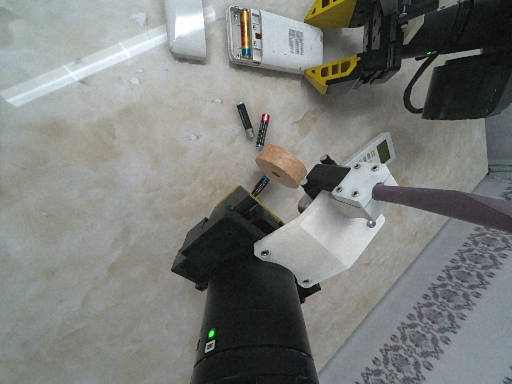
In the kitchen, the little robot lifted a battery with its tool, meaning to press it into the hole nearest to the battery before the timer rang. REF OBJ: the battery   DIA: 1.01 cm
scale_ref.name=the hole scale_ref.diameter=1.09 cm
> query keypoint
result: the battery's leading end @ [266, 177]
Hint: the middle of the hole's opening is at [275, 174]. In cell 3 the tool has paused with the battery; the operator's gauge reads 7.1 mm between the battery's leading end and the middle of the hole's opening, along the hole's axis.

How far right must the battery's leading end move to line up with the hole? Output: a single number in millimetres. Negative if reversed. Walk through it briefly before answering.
Leading end at [266, 177], hole at [275, 174]
Gap along the axis ≈ 7.1 mm
Pushed straight in, it lands at [270, 172]
Its miss has a component of 5.3 px left
Scale that way ≈ 0.9 px/mm
Offset = 5.3 / 0.9 = 5.9 mm
Answer: 5.9
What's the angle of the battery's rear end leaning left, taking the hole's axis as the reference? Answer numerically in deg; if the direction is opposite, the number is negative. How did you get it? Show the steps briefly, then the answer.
Leading end at [266, 177]
20 mm back along its center line: [256, 191]
If it were straight, that would be at [256, 192]
The difference has a component of 0.8 px left
At about 0.9 px/mm, that's 0.8 / 0.9 = 0.9 mm
Its rear end leans asin(0.9 / 20) = 3° that way, so its leading end points right
Answer: 3
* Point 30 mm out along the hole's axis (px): [260, 196]
